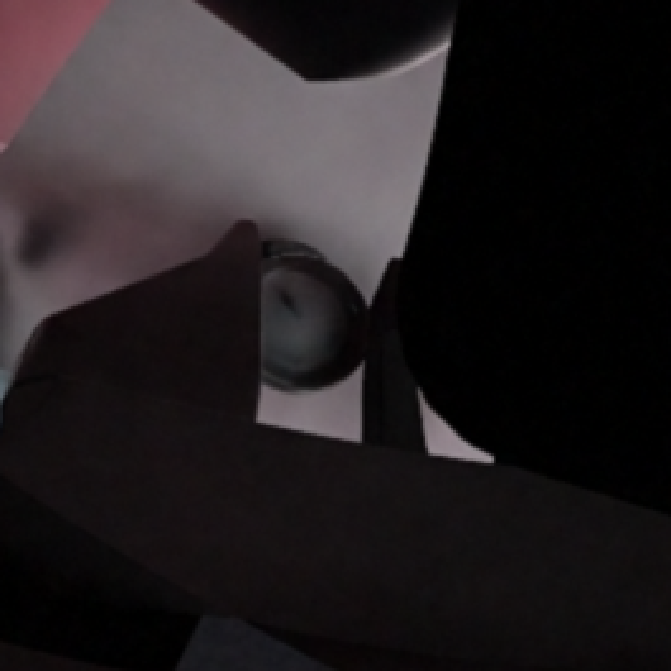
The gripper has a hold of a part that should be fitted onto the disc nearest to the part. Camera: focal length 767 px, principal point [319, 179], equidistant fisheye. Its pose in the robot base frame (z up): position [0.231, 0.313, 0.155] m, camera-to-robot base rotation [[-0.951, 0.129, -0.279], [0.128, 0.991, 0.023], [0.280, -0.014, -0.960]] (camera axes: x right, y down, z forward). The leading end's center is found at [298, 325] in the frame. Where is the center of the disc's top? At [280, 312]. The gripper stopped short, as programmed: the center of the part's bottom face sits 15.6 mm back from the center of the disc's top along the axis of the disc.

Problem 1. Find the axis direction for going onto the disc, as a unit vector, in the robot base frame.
[0.00, 0.00, -1.00]

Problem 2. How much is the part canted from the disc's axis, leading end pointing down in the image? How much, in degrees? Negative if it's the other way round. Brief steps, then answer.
Leading end at [298, 325]
10 mm back along its center line: [312, 307]
If it were straight, that would be at [313, 334]
The difference has a component of 26.5 px up in the image
At about 5.68 px/mm, that's 26.5 / 5.68 = 4.7 mm
Its back end leans asin(4.7 / 10) = 28° that way, so its leading end points down in the image
Answer: 28
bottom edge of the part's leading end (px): [308, 395]
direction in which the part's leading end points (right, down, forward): [-0.26, 0.48, 0.84]
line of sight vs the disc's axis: 16 degrees
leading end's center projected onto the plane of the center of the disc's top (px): [278, 312]
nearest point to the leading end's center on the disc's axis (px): [299, 325]
